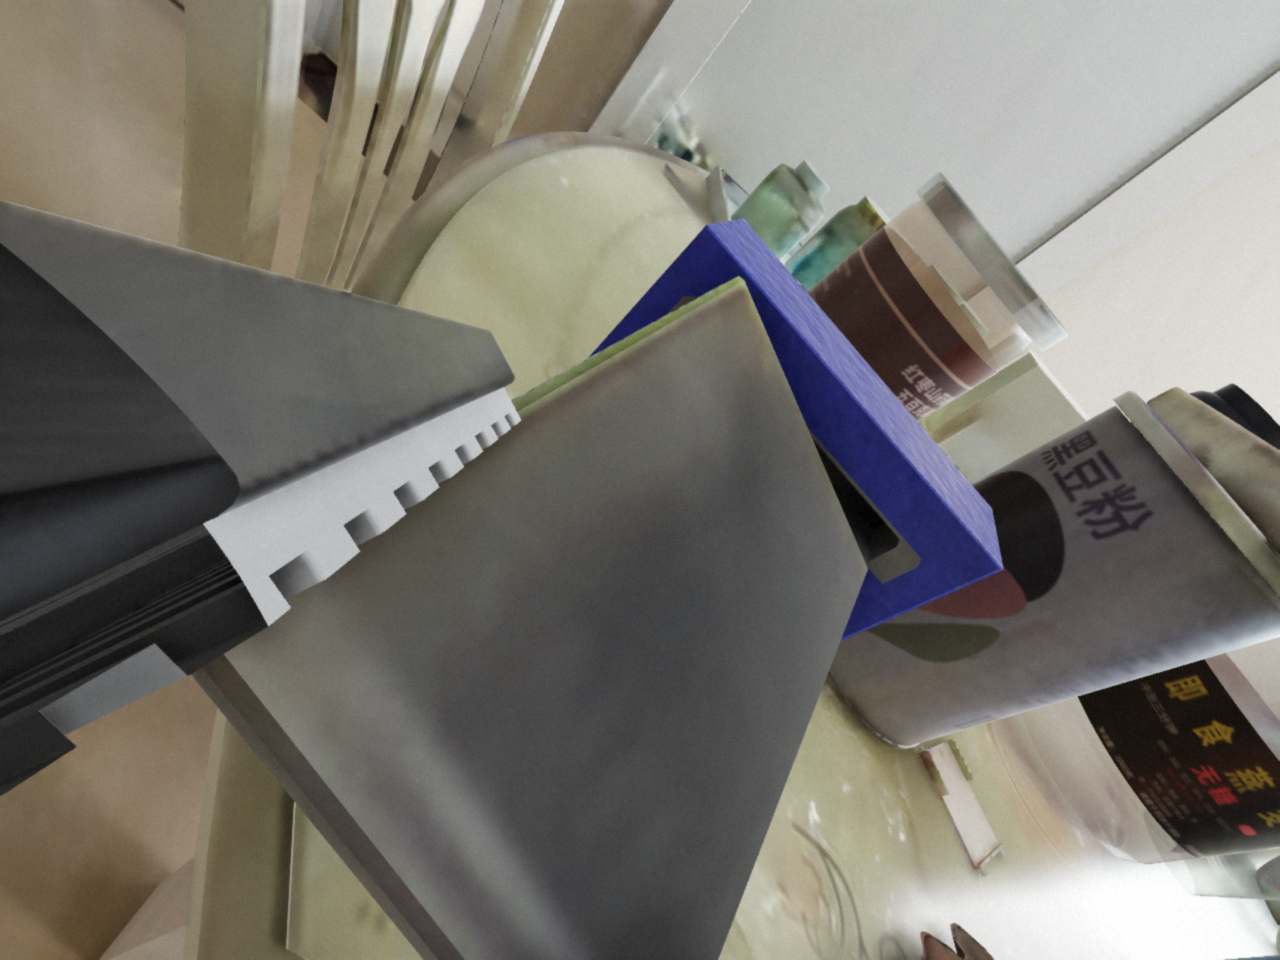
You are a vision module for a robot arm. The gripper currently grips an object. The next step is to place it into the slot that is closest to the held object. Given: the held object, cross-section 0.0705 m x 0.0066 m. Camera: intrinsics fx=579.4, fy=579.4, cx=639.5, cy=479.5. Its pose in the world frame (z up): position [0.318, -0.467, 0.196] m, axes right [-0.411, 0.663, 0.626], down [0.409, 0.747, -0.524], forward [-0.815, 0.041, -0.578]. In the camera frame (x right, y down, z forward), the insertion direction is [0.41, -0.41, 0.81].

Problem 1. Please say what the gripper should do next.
Tilt the object's tail end 4.2° right and 7.2° closer to the camera, pivoting on its leading end. Roll it 18.1° counterclockwise, as seen from its tail end. Move the object 10.4 mm farther from the camera. Then push it straight in.
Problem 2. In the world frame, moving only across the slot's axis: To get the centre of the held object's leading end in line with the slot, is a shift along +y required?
yes
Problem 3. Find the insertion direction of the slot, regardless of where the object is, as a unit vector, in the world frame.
[-1.00, 0.00, 0.00]
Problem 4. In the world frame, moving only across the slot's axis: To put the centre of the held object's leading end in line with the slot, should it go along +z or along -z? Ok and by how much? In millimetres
9.9 mm -z
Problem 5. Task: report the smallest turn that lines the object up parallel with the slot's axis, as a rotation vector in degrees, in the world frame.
[0, -8, 1]
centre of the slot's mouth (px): [789, 442]
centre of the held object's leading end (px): [797, 436]
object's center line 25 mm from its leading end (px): [755, 492]
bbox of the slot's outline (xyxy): [677, 315, 903, 561]
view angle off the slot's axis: 23.8°
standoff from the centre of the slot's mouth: 18.6 mm
